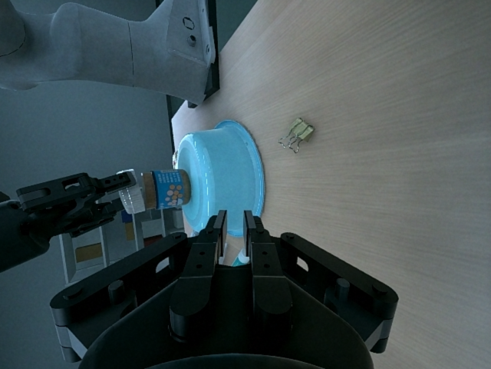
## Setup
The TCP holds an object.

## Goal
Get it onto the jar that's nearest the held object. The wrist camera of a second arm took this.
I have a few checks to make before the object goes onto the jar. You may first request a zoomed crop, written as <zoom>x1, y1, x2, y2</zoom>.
<zoom>90, 130, 190, 230</zoom>
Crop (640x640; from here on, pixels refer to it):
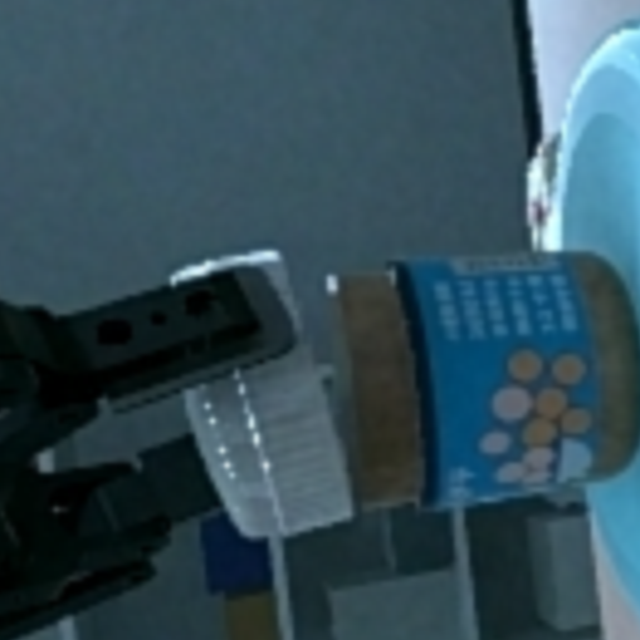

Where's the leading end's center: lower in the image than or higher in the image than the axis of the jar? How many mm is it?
2.8 mm higher
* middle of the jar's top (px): [344, 393]
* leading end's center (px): [315, 385]
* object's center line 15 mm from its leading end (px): [248, 400]
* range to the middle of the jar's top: 34.7 cm
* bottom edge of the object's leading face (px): [352, 516]
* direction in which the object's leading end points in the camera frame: [0.81, -0.24, 0.54]
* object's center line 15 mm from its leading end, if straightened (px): [246, 392]

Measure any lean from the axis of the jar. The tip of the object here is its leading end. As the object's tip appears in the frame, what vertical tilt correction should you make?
Tip tilted down
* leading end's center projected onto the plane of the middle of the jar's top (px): [344, 382]
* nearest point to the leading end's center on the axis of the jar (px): [316, 396]
